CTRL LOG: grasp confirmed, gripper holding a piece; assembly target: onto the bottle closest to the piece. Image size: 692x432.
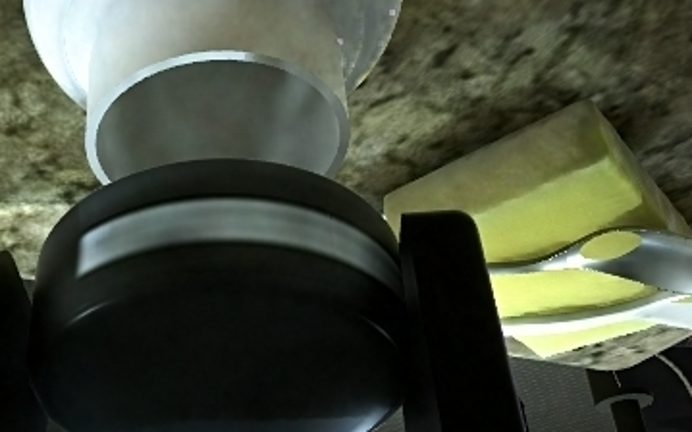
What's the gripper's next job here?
Tilt the piece's rear end 7 degrees farther from the camera, pivoting on its leading end. Move the piece 2 mm closer to the camera. Then slide it straight on.

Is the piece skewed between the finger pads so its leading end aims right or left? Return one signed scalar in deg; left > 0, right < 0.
0

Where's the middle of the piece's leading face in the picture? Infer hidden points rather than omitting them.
(217, 285)

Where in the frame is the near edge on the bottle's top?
(213, 50)

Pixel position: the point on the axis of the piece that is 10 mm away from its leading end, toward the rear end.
(219, 361)

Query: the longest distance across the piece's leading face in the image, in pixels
364 px

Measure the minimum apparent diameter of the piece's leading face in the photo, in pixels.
222 px

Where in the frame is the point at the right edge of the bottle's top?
(350, 142)

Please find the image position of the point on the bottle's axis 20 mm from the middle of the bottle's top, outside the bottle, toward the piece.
(222, 293)

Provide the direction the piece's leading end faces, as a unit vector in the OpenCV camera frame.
[0.01, -0.82, 0.57]

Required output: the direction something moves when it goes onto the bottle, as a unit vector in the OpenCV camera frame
[0.00, -0.88, 0.47]

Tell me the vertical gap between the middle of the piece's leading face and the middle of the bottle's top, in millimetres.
18 mm

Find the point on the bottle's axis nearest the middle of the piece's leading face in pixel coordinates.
(221, 278)

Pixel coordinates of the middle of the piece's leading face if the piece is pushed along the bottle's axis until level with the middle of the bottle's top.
(213, 157)
